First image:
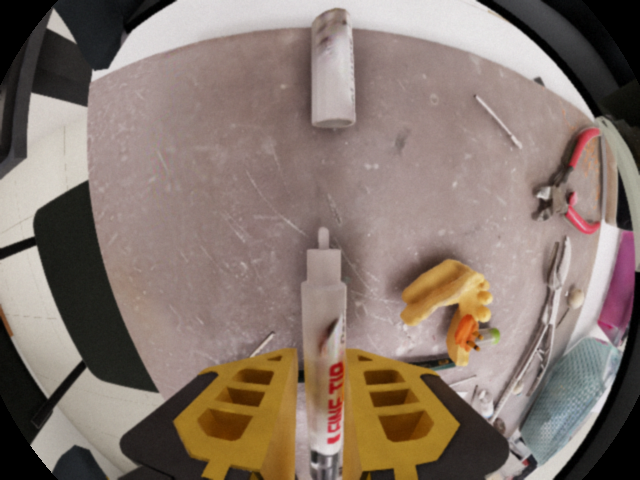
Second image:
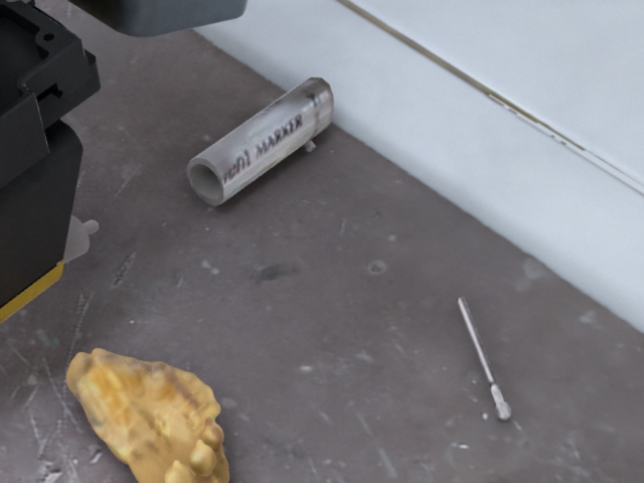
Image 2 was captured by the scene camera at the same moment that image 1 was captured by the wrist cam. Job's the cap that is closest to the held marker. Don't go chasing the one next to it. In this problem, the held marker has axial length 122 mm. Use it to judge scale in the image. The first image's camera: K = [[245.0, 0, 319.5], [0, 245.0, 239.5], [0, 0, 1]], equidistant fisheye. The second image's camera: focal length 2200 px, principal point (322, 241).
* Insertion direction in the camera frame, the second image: [0.70, -0.52, 0.49]
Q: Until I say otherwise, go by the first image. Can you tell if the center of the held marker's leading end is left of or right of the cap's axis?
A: Left
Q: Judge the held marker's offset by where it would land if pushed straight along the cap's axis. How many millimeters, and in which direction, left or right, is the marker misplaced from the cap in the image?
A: 3.3 mm, left
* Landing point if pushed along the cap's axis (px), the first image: (323, 118)
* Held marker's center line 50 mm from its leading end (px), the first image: (324, 365)
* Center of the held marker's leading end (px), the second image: (97, 223)
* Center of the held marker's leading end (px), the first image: (323, 226)
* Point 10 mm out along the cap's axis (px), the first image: (333, 151)
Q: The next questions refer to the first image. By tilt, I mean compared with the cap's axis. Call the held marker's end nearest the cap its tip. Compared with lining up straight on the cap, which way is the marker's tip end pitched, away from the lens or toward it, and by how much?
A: Away from the lens, 13°
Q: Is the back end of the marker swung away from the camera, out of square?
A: No
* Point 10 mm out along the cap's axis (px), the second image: (178, 200)
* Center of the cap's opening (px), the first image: (333, 123)
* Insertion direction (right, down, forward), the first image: [0.00, -0.97, -0.25]
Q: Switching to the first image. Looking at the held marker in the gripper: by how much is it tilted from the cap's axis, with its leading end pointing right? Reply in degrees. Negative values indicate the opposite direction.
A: -1
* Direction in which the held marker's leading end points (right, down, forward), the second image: [0.68, -0.36, 0.64]
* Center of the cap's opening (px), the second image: (205, 181)
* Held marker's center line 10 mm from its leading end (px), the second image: (68, 237)
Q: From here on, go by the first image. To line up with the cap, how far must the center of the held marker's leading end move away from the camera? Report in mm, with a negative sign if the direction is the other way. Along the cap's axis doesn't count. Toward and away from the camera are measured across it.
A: 7.3
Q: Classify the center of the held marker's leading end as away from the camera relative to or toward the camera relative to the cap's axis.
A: Toward
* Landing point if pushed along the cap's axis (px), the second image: (195, 155)
